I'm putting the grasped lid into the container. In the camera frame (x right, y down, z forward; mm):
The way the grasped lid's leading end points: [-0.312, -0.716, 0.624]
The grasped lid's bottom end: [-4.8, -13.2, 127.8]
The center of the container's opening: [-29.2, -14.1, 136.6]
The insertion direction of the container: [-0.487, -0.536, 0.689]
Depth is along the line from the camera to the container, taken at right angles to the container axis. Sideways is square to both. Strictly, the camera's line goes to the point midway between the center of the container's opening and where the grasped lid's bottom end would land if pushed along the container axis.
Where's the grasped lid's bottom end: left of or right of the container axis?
Right
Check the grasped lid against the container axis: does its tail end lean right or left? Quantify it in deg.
14° left
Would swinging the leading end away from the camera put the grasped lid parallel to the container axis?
Yes
